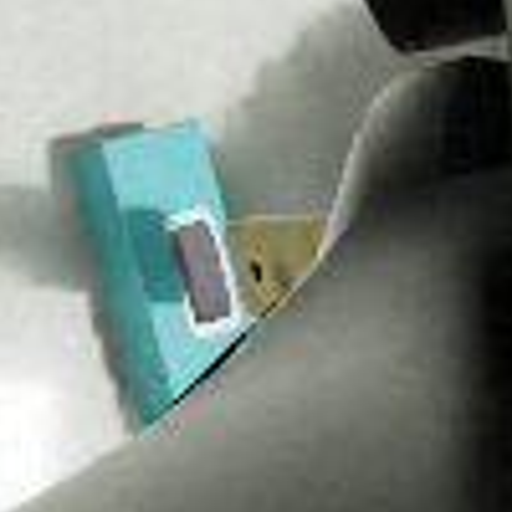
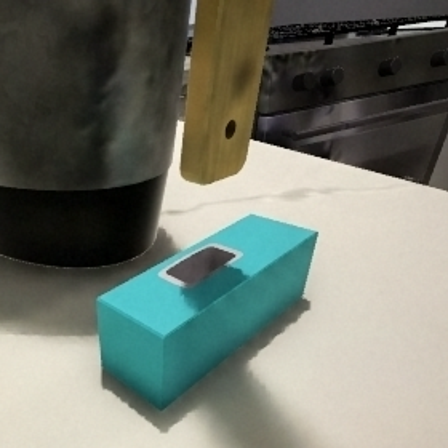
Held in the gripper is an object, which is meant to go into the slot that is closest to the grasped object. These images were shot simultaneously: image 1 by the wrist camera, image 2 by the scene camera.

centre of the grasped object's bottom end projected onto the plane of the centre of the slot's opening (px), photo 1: (196,271)

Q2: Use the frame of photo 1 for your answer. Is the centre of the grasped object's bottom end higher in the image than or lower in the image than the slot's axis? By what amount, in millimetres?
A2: higher, 0.3 mm
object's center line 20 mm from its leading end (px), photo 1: (284,266)
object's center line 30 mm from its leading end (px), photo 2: (226,61)

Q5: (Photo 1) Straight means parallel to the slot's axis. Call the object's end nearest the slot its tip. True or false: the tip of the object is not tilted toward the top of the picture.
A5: False

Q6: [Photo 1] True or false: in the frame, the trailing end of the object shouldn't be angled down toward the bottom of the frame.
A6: True
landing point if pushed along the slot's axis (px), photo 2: (203,265)
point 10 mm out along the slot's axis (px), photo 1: (218,270)

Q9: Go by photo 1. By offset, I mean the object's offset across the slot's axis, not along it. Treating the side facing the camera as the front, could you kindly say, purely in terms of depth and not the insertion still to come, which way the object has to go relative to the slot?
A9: Toward the back

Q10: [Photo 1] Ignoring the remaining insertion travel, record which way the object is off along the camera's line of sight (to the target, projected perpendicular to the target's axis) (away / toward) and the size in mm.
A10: Toward, 1.5 mm
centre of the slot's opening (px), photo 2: (200,263)
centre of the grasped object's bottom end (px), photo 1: (246,265)
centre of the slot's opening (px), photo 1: (202,272)
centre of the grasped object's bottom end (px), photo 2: (210,178)
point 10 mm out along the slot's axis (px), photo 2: (202,236)

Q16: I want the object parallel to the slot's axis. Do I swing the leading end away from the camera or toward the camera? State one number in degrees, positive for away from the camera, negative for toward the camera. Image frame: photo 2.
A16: 2.0

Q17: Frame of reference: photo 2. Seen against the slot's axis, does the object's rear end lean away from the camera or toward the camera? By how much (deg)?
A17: away, 2.0°

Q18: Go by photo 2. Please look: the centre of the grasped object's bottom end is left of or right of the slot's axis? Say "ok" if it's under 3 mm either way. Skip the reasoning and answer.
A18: ok

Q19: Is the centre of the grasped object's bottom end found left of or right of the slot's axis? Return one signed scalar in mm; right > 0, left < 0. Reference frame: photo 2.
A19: 0.9
